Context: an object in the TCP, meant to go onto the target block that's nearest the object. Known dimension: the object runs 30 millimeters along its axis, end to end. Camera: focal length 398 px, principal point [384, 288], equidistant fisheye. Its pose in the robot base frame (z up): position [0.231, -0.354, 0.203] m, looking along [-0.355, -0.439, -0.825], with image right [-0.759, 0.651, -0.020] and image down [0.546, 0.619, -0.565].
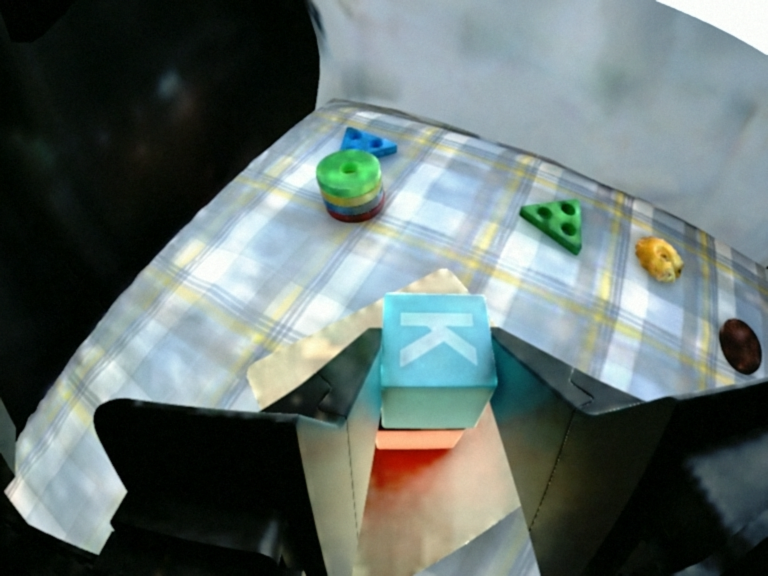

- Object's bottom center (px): [428, 387]
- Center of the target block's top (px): [419, 387]
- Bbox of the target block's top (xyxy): [373, 346, 467, 431]
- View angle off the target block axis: 20°
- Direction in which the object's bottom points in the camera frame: [0.02, 0.65, 0.76]
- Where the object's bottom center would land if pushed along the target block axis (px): [428, 388]
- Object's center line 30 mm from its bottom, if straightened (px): [437, 347]

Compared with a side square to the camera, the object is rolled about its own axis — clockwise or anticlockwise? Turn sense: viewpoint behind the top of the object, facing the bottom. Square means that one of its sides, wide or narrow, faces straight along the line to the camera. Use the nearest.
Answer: Anticlockwise

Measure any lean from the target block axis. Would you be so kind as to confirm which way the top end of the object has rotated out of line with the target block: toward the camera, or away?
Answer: Away

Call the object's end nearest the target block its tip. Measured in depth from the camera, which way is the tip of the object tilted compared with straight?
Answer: Toward the camera

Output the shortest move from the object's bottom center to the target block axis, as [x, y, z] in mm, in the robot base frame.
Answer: [1.8, -2.2, 0.0]

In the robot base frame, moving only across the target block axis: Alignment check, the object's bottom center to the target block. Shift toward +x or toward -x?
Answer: +x

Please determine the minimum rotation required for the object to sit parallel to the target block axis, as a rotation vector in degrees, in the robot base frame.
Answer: [-4, 4, 0]

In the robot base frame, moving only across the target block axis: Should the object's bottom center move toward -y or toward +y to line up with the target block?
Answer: -y
